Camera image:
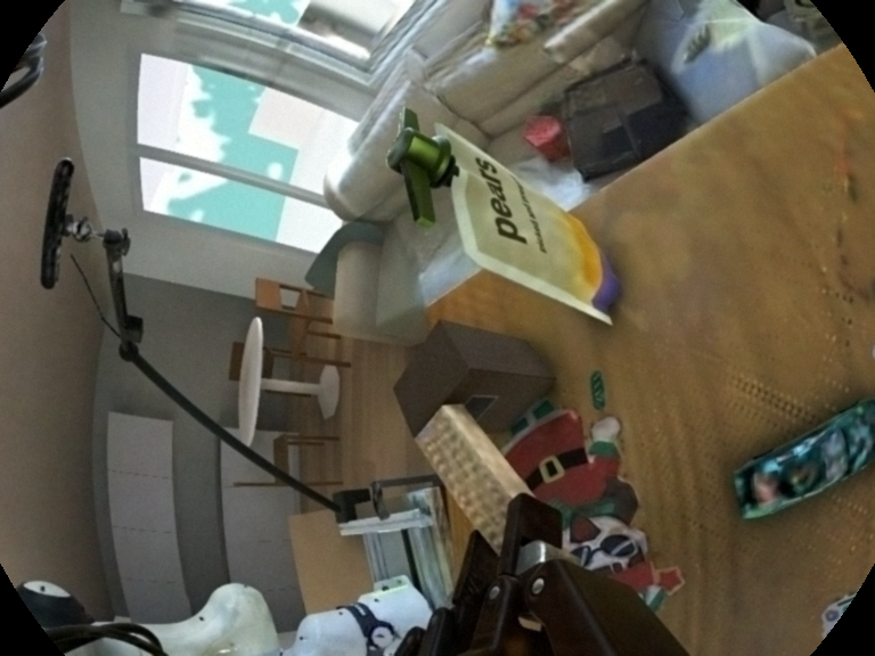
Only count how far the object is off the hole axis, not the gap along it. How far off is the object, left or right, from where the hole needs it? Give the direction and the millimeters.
15.3 mm left
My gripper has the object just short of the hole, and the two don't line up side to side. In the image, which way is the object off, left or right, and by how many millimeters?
Left, 15.3 mm
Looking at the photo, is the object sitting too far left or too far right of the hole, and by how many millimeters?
Too far left, 15.3 mm
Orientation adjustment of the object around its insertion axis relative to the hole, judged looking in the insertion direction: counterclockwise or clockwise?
counterclockwise
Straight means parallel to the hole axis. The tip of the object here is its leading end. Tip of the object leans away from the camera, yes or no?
No
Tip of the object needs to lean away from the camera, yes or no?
Yes
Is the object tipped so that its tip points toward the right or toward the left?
Its tip points toward the left.
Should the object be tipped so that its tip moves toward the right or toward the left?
Its tip should move toward the right.
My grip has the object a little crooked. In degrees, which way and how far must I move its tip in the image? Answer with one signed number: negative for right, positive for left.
-9°
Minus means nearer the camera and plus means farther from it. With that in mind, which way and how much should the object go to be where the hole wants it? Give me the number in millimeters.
+15.2 mm
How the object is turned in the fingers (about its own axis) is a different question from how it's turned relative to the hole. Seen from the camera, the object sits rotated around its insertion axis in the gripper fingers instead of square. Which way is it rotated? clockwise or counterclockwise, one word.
clockwise
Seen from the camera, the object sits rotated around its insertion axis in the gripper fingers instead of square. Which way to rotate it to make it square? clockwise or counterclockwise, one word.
counterclockwise
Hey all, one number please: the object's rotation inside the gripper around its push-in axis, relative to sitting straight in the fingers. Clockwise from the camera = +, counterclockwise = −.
6°
